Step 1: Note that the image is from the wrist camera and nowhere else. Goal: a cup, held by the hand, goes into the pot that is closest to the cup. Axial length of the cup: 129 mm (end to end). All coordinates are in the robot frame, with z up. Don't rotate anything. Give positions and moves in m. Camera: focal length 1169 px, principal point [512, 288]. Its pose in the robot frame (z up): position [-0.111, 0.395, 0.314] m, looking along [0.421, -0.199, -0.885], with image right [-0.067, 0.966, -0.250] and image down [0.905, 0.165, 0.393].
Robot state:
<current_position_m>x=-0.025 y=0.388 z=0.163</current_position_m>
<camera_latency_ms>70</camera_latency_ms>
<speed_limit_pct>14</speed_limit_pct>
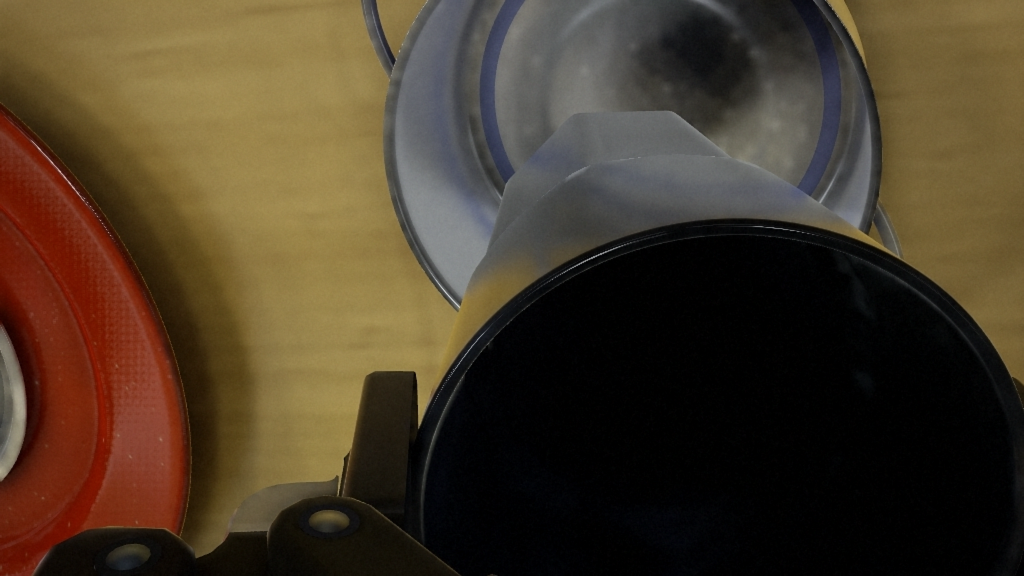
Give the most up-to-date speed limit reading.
14%
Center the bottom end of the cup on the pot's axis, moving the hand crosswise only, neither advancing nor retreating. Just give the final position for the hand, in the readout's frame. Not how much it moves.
x=-0.035 y=0.384 z=0.163
